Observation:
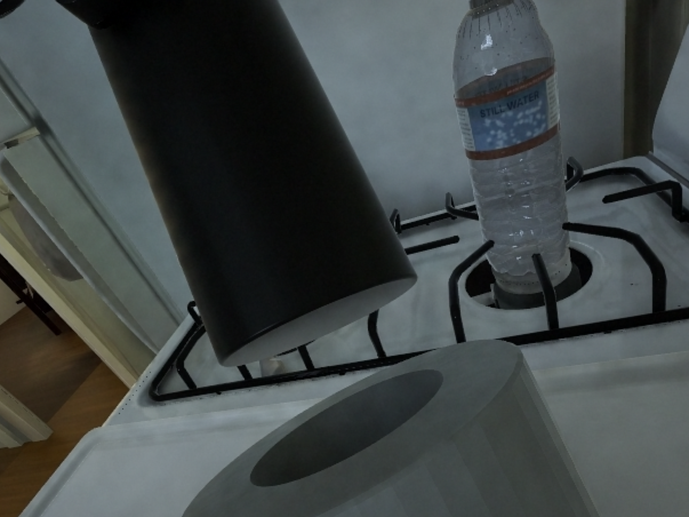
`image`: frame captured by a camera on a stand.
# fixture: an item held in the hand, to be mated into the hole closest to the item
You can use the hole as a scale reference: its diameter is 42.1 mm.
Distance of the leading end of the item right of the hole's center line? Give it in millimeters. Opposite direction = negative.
4.6
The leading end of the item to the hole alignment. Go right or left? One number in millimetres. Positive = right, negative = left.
-4.6
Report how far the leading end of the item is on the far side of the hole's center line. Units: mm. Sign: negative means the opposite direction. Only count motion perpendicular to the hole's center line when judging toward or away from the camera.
-1.1
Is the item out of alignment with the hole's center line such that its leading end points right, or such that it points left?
left
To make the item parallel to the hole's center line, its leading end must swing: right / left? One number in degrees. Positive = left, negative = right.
-4
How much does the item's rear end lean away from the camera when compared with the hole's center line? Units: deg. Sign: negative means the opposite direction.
9
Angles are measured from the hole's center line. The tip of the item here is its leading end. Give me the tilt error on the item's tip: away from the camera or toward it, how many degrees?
Toward the camera, 9°
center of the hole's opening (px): [346, 420]
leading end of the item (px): [322, 326]
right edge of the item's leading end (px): [417, 284]
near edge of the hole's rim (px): [358, 452]
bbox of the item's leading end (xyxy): [221, 277, 418, 369]
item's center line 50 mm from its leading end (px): [225, 108]
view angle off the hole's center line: 76 deg
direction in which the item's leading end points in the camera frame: [0.41, 0.91, -0.10]
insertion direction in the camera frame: [0.46, 0.89, 0.05]
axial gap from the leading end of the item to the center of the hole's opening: 18.8 mm
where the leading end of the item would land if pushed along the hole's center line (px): [367, 410]
